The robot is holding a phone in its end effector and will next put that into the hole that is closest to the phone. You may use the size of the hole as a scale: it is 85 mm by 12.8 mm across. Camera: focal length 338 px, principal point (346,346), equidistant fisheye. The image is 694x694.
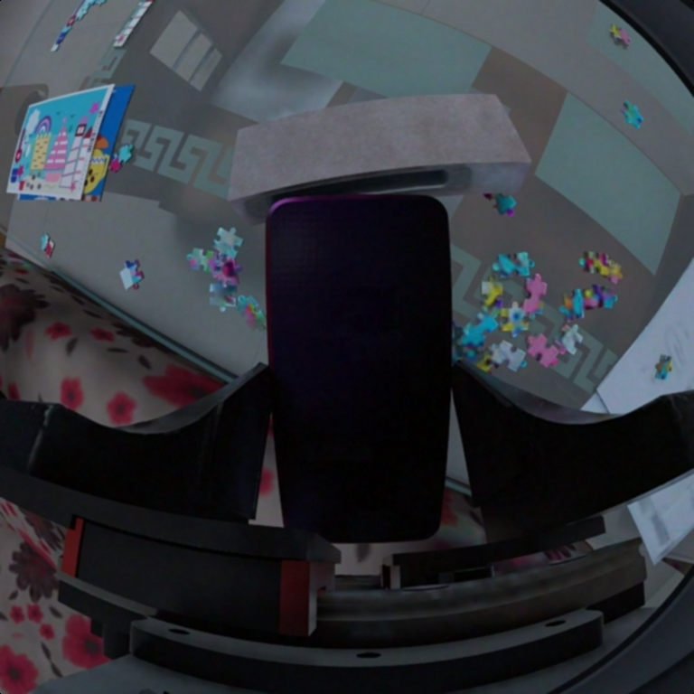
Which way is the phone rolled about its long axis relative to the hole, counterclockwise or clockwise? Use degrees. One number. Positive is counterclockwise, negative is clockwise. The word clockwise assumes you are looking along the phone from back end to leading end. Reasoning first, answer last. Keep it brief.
Across its leading end, its midline runs from (279,199) to (434,196)
Matched to the hole, that would run from (281,202) to (435,194)
So it's rolled about 7° clockwise
So: -7

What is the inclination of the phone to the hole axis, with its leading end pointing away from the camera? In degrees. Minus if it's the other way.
-19

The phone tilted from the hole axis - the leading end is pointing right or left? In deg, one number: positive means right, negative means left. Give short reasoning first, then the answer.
Leading end at (356,195)
50 mm back along its center line: (359,305)
If it were straight, that would be at (368,297)
The difference has a component of 10.7 px left
At about 2.43 px/mm, that's 10.7 / 2.43 = 4.4 mm
Its back end leans asin(4.4 / 50) = 5° that way, so its leading end points right
So: 5
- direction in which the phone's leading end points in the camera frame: [-0.02, -0.99, -0.10]
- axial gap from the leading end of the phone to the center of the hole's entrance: 4.2 mm
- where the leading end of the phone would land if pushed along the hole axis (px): (355,188)
